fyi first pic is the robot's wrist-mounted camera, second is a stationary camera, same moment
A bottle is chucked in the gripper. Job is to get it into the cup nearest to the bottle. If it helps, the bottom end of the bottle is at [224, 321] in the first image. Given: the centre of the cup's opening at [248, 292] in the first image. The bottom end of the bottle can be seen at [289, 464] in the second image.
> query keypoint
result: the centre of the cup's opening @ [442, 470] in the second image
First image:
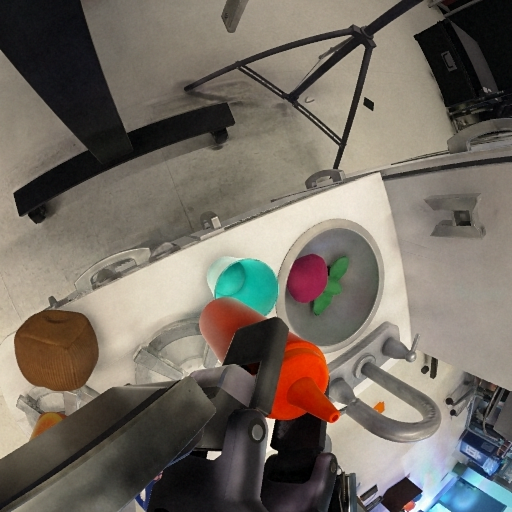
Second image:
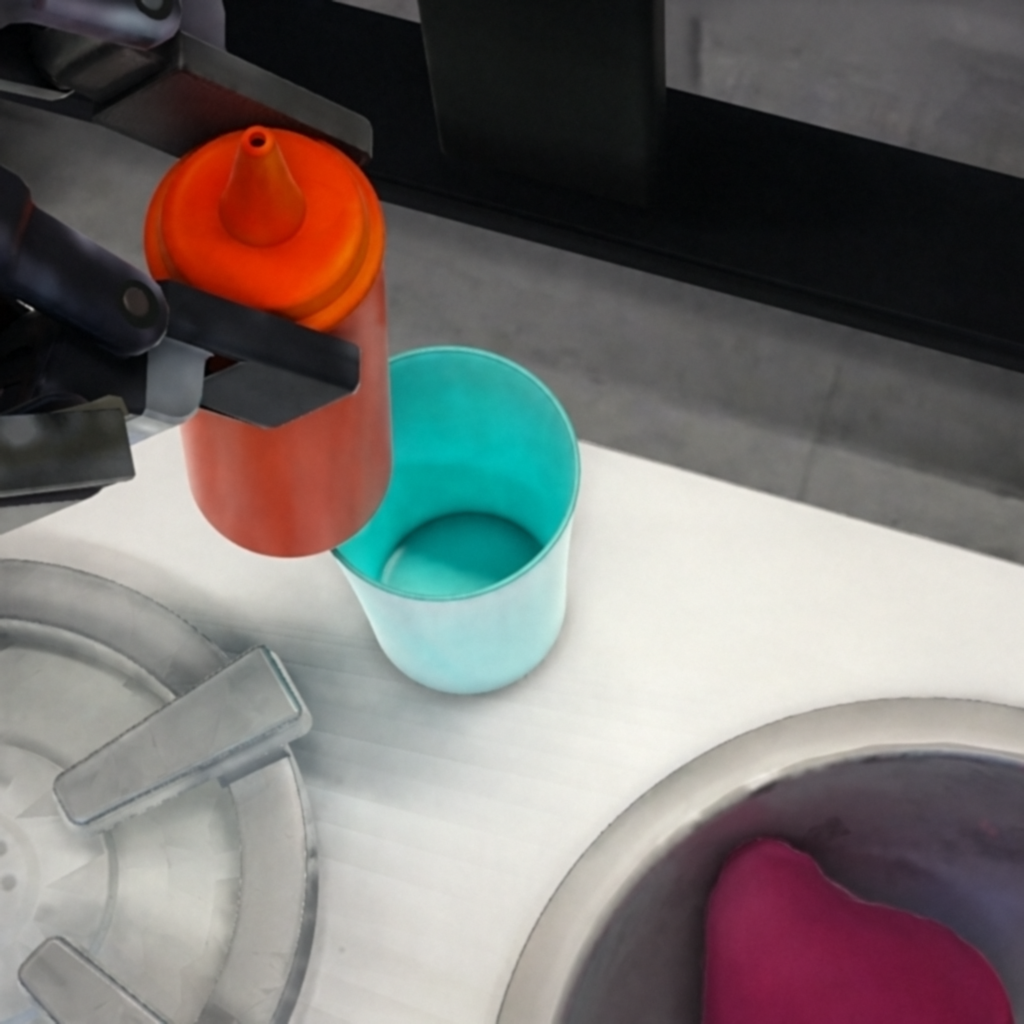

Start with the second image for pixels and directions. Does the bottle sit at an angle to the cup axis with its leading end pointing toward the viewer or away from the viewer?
away
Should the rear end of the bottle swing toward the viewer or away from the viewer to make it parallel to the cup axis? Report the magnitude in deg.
away, 2 degrees
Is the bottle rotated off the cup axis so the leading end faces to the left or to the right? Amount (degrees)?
left, 5 degrees
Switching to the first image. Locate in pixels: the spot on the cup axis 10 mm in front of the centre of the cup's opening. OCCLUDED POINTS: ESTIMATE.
[252, 295]
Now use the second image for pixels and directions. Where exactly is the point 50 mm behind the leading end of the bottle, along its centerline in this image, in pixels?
[278, 341]
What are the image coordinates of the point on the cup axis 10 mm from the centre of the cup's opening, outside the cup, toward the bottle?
[437, 448]
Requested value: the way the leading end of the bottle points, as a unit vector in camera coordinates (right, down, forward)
[-0.04, 0.37, 0.93]
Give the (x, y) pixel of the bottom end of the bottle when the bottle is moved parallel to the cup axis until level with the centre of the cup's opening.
[294, 479]
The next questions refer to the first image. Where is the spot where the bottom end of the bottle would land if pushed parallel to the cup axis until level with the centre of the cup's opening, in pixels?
[222, 318]
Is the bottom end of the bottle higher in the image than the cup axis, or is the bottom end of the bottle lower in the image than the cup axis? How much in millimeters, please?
lower, 17.5 mm
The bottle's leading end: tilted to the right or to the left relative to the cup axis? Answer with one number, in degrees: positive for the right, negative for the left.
-4
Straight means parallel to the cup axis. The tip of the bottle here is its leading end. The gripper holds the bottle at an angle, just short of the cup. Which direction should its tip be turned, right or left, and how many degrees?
Right, 4 degrees
